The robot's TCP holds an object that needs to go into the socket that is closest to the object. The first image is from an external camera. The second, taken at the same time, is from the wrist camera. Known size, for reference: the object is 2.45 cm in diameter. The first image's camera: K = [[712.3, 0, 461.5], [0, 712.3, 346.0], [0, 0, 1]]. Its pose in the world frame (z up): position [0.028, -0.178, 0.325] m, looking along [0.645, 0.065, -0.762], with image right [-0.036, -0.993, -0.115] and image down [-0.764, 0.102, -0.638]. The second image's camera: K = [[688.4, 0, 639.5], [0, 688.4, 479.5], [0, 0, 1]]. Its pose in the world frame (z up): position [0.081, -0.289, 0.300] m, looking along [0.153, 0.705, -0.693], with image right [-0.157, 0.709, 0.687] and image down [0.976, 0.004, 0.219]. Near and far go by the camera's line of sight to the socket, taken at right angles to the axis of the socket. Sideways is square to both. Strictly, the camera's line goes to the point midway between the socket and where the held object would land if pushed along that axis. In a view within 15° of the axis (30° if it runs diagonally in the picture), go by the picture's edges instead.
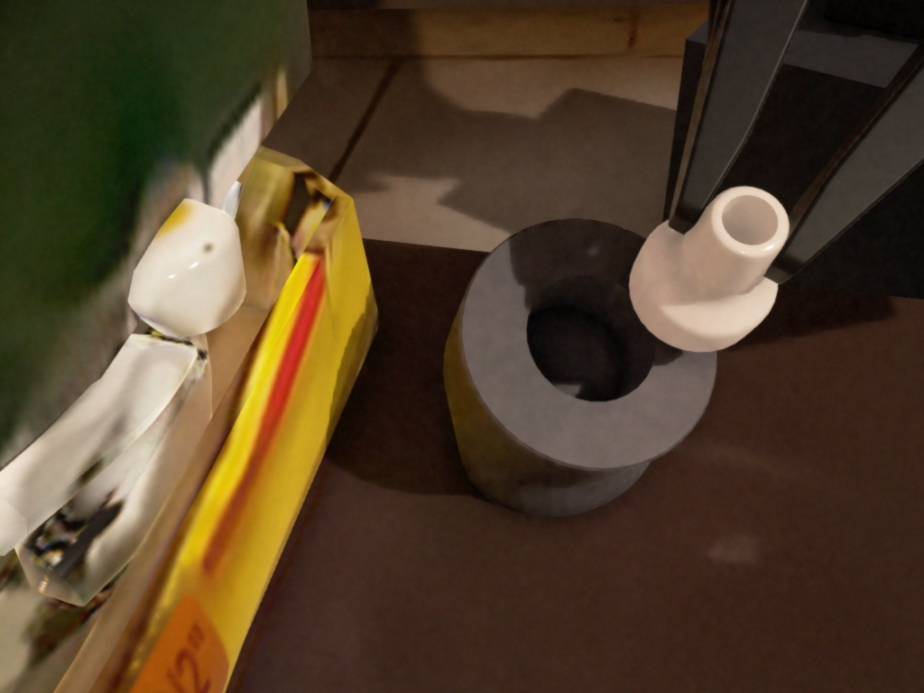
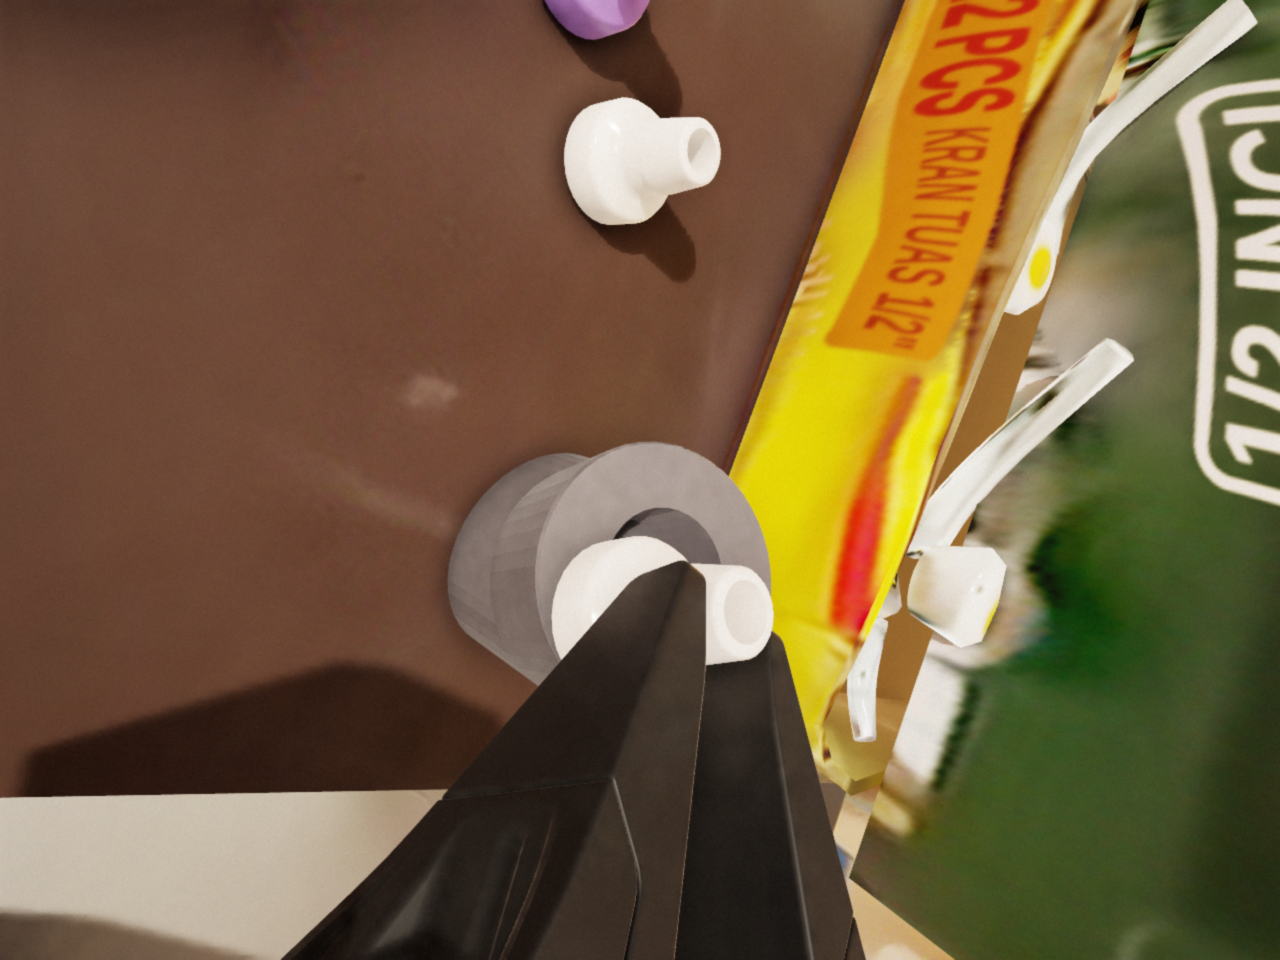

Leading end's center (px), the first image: (694, 290)
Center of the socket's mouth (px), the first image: (591, 336)
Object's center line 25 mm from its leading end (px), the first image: (742, 229)
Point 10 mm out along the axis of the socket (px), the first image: (609, 318)
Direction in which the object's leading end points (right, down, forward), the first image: [0.02, 0.30, 0.95]
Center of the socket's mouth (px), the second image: (666, 576)
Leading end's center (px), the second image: (613, 617)
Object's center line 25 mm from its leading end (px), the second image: (727, 612)
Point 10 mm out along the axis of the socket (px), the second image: (697, 574)
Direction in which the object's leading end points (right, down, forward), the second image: [-0.64, 0.17, 0.75]
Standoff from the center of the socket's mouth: 10.2 mm
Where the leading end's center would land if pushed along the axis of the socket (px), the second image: (586, 617)
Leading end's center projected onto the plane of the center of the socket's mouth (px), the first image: (671, 310)
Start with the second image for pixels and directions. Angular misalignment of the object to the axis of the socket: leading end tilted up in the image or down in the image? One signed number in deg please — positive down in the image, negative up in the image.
1.1
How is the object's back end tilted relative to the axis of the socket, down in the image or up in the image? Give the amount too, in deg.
Up, 1.1°
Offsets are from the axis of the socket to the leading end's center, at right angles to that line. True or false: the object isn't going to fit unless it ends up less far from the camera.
False
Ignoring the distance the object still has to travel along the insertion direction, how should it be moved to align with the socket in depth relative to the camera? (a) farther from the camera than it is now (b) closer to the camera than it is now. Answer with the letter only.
a
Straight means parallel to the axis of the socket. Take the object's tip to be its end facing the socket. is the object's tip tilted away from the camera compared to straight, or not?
no
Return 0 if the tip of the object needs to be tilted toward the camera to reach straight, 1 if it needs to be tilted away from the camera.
1
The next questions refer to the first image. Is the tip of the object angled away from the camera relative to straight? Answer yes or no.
yes
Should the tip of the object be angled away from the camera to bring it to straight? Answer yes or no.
no
